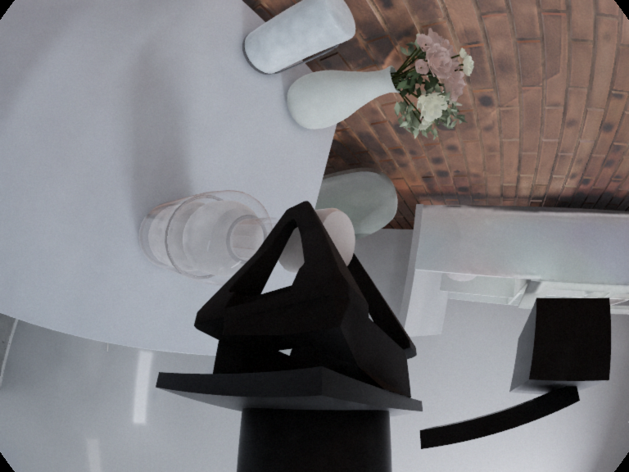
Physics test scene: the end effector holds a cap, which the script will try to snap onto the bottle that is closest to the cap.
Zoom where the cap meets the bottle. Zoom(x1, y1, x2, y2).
zoom(250, 170, 390, 310)
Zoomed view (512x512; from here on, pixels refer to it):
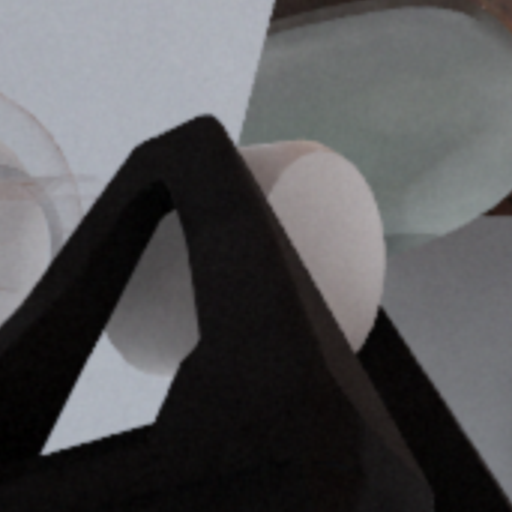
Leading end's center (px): (177, 266)
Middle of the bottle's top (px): (81, 260)
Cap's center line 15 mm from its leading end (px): (249, 265)
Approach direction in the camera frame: [-0.78, -0.03, 0.62]
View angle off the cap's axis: 47°
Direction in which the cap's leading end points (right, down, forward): [-0.77, 0.03, 0.64]
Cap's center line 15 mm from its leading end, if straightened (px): (250, 271)
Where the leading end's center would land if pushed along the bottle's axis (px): (66, 259)
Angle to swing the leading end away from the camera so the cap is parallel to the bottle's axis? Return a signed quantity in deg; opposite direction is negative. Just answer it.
-1
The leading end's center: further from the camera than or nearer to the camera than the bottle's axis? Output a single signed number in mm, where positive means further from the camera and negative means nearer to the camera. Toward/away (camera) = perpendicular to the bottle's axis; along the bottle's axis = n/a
-4
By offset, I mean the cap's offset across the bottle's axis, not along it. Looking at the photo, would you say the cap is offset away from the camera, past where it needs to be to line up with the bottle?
No
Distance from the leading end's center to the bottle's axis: 4 mm
